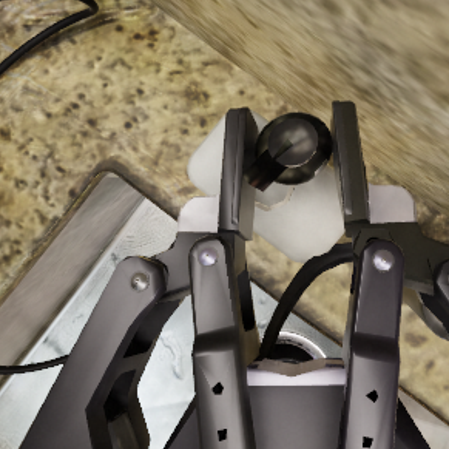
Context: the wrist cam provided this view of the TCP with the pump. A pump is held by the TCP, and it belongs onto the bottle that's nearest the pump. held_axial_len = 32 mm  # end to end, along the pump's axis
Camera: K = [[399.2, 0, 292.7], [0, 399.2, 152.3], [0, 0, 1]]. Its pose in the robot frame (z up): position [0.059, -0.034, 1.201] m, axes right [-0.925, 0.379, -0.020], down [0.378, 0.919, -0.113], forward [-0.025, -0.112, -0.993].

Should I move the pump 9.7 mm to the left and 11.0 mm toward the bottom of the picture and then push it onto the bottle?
Yes. It's already straight, so go ahead.
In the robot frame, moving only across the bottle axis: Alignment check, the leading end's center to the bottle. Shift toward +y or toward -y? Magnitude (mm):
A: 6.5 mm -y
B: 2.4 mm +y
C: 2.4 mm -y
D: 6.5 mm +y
D
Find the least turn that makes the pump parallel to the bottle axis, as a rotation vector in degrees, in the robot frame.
[1, -1, 0]
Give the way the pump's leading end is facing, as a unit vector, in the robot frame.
[-0.01, -0.02, -1.00]
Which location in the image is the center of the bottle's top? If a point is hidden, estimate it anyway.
[267, 183]
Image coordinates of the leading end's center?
[294, 151]
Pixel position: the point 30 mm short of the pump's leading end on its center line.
[292, 141]
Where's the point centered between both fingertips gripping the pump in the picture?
[292, 120]
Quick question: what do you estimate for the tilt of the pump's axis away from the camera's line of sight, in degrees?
5°
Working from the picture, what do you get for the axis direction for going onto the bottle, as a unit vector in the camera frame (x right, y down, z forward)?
[0.02, 0.11, 0.99]
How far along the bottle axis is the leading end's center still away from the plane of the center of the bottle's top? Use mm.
Hard to tell when looking along the axis: probably 1 to 16 mm. A side view would settle it.
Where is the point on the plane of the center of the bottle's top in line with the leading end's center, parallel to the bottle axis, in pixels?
[294, 152]
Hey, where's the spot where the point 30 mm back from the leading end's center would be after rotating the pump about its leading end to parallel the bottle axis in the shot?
[292, 139]
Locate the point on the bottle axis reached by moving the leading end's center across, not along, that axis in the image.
[266, 183]
